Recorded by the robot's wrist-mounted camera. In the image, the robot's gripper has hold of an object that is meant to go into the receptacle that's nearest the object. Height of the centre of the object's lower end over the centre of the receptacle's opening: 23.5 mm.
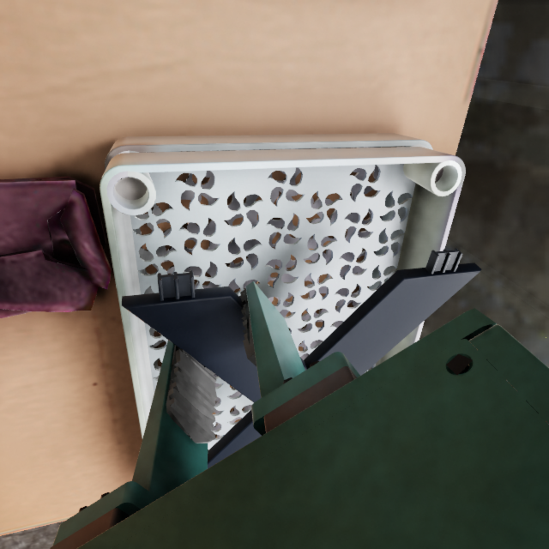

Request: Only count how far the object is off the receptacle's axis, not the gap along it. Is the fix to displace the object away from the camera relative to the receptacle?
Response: Yes

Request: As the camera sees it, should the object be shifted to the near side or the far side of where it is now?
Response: the far side

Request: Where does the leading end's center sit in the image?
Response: (297, 392)

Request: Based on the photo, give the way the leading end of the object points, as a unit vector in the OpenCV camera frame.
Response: [-0.25, -0.59, 0.77]

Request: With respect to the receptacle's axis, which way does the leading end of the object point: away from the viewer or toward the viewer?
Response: Toward

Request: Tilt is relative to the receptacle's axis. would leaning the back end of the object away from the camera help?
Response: no

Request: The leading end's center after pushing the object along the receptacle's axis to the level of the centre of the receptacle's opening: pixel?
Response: (283, 362)

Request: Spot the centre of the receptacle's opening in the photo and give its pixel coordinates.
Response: (287, 394)

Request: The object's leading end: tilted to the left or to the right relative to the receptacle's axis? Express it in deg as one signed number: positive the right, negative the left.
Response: 4
